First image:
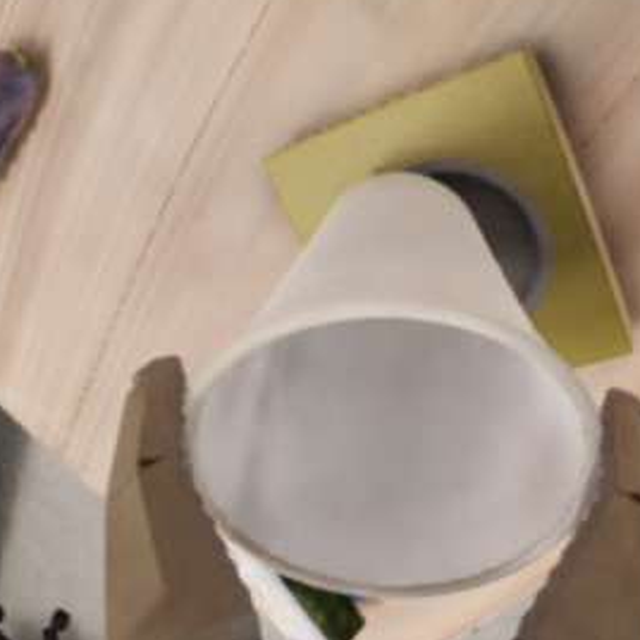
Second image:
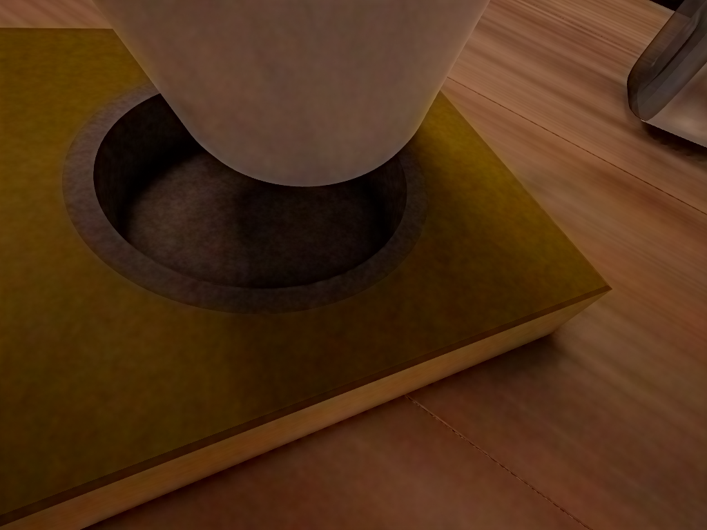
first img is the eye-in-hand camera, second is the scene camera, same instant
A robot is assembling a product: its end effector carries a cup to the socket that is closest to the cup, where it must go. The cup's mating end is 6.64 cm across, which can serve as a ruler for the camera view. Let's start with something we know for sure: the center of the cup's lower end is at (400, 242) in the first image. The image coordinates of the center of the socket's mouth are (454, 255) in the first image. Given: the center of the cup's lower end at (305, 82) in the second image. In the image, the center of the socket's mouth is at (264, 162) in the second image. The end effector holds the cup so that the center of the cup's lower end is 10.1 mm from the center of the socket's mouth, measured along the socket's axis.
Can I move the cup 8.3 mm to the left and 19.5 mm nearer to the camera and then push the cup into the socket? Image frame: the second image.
Not yet. Swing the cup's tail end 8° to the right and 15° further from the camera, pivoting on its leading end. Then make that move, and guide it straight in.
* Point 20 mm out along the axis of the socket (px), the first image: (443, 273)
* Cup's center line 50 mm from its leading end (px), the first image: (397, 311)
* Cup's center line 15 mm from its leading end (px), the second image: (301, 27)
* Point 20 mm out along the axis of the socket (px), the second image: (266, 83)
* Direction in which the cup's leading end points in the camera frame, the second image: [-0.07, 0.35, 0.94]
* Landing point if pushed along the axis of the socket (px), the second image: (301, 118)
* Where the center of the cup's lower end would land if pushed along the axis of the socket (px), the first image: (407, 234)

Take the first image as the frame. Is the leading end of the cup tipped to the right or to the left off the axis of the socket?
Left

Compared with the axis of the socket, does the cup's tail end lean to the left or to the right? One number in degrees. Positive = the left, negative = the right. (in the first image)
-15
